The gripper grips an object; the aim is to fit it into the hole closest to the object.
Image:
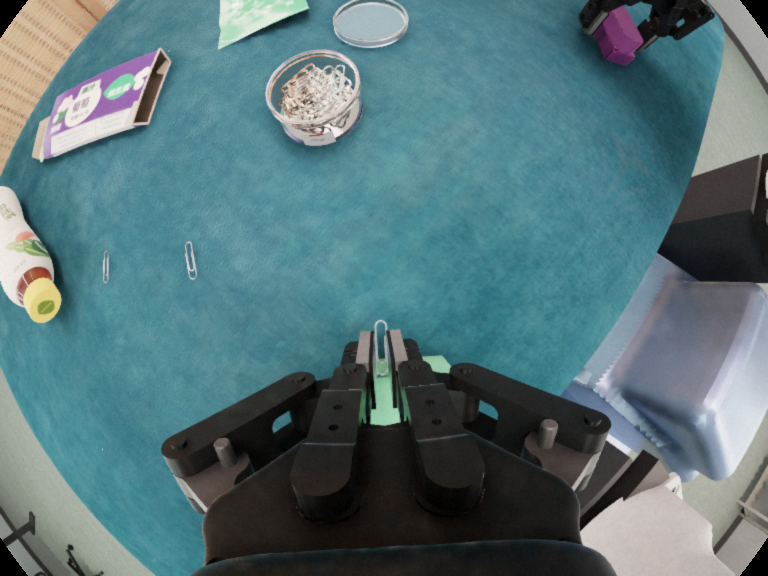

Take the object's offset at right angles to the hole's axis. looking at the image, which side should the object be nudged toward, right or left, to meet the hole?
right

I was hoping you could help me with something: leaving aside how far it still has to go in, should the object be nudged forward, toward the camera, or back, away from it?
back

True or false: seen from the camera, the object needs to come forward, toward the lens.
False
